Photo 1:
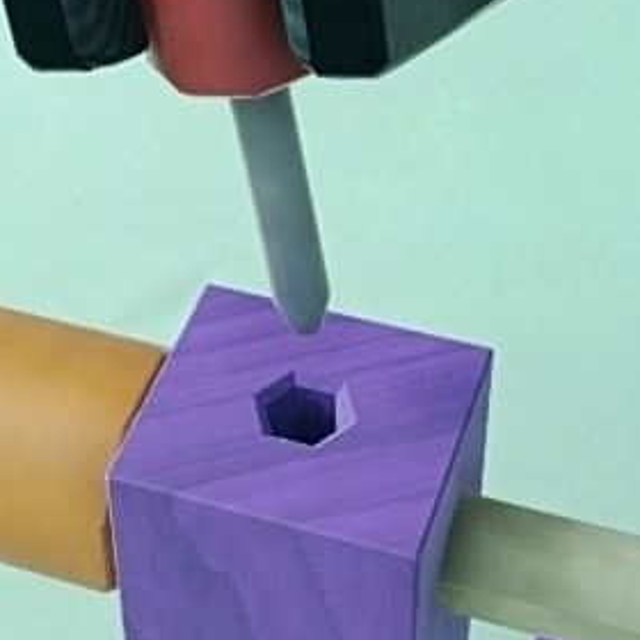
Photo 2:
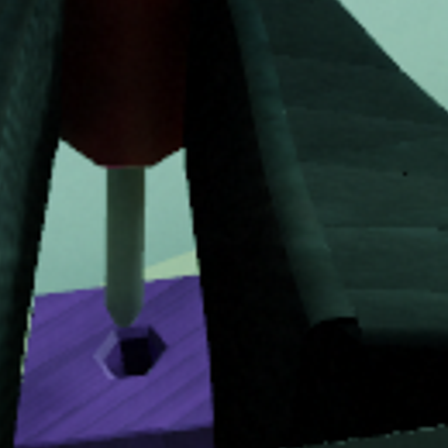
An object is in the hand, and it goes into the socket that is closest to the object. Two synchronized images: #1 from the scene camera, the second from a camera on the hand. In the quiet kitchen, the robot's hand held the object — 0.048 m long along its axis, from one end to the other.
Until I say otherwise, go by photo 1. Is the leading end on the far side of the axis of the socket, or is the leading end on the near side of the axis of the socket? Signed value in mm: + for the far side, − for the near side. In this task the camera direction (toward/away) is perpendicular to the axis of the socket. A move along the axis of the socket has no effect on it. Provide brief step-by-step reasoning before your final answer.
Photo 1: leading end at (308, 329), socket at (304, 409)
Photo 2: leading end at (123, 321), socket at (130, 351)
Let g be the gap along the axis, d the offset away from photo 1's camera, and s the offset to the right in photo 1
s ≈ 0.3 mm
In photo 1 it looks 6.0 mm out along the axis: 0.68 g + 0.73 d = 6.0
In photo 2 it looks 2.9 mm out along the axis: 0.75 g - 0.65 d - 0.08 s = 2.9
Solving: g = 6.1 mm, d = 2.5 mm
=> 2.5

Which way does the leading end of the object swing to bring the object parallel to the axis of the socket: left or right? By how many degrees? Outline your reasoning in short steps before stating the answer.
Leading end at (308, 329)
20 mm back along its center line: (261, 104)
If it were straight, that would be at (308, 120)
The difference has a component of 47.0 px left
At about 14.59 px/mm, that's 47.0 / 14.59 = 3.2 mm
Its rear end leans asin(3.2 / 20) = 9° that way, so its leading end points right
=> 9° left

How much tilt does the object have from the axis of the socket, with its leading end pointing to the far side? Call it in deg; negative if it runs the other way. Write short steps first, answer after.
Leading end at (308, 329)
20 mm back along its center line: (261, 104)
If it were straight, that would be at (308, 120)
The difference has a component of 21.4 px to the far side
At about 9.06 px/mm, that's 21.4 / 9.06 = 2.4 mm
Its rear end leans asin(2.4 / 20) = 7° that way, so its leading end points to the near side
=> -7

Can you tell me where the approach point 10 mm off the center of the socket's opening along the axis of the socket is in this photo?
(304, 315)

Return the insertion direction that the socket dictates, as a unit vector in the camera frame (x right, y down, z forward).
[0.06, 0.75, 0.66]

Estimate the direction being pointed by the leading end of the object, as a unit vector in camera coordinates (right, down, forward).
[0.21, 0.81, 0.54]

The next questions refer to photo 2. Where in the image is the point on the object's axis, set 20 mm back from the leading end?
(126, 164)

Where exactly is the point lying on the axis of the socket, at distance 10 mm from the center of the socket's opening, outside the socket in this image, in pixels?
(113, 274)

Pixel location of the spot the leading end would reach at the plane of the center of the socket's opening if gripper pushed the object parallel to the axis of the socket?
(133, 368)

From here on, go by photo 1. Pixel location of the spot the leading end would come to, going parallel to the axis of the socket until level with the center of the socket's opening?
(308, 385)
